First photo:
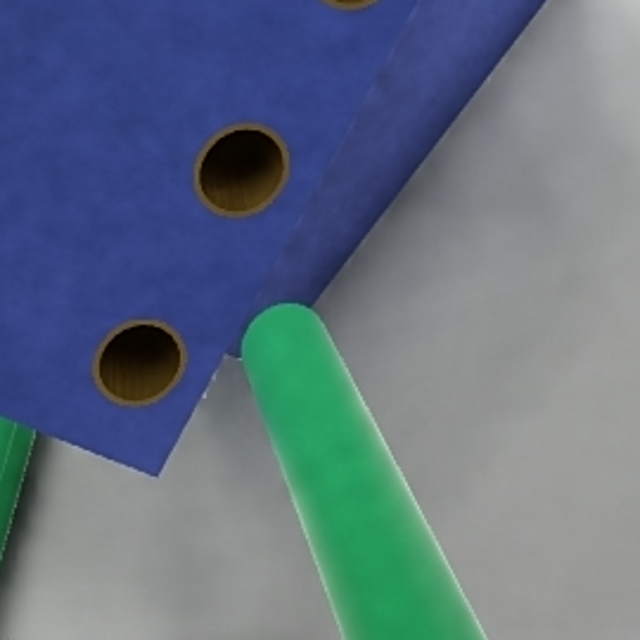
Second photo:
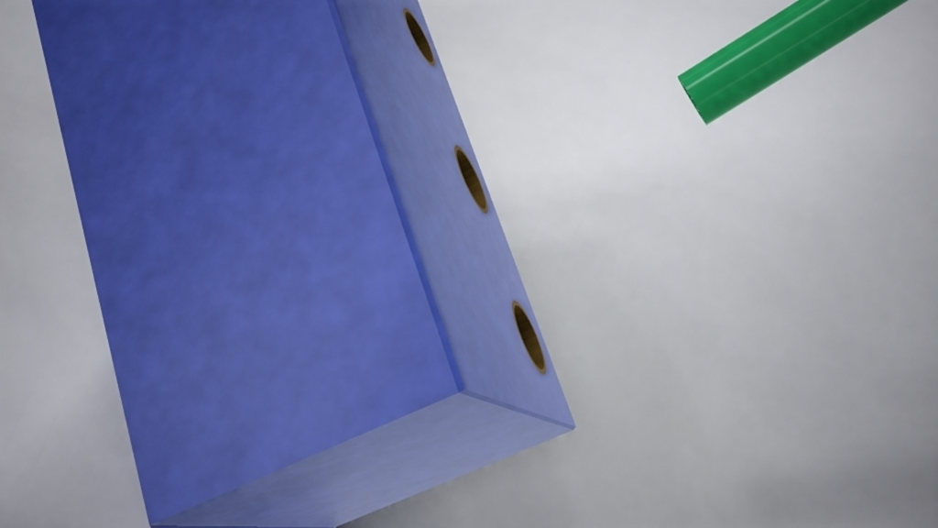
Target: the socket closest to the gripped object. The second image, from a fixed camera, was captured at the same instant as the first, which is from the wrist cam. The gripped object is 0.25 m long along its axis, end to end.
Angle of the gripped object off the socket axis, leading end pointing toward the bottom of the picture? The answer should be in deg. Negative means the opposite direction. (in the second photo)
6
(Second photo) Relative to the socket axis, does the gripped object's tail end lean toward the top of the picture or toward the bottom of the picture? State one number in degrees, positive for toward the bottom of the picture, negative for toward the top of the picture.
-6
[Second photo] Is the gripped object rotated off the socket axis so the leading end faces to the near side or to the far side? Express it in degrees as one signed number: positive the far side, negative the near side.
-2
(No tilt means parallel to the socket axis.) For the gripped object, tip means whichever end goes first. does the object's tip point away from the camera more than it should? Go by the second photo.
no
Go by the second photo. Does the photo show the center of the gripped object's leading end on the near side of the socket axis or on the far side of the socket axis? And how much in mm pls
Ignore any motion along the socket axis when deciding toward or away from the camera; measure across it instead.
Far side, 1.3 mm
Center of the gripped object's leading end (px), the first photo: (284, 346)
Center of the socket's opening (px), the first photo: (241, 170)
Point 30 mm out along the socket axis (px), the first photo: (267, 286)
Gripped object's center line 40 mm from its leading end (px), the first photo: (371, 561)
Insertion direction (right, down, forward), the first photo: [-0.07, -0.31, 0.95]
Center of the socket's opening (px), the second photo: (471, 179)
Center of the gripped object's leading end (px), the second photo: (691, 100)
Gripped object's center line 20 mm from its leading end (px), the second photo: (813, 27)
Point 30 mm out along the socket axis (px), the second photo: (649, 93)
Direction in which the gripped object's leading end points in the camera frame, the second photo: [-0.84, 0.50, 0.21]
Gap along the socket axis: 35.2 mm
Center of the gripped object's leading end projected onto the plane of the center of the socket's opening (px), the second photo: (483, 199)
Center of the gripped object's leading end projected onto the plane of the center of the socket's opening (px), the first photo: (251, 200)
